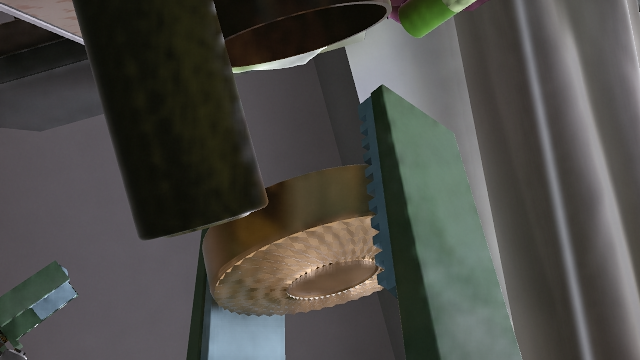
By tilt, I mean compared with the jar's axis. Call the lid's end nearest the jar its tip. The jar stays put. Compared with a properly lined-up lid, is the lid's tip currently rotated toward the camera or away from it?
The tip is rotated 28° away from the camera.
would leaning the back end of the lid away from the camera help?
yes
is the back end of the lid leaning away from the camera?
no
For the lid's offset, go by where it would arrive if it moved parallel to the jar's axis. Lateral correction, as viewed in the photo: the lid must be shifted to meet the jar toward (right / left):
Right
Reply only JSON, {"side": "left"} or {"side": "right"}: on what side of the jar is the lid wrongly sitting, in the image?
{"side": "left"}
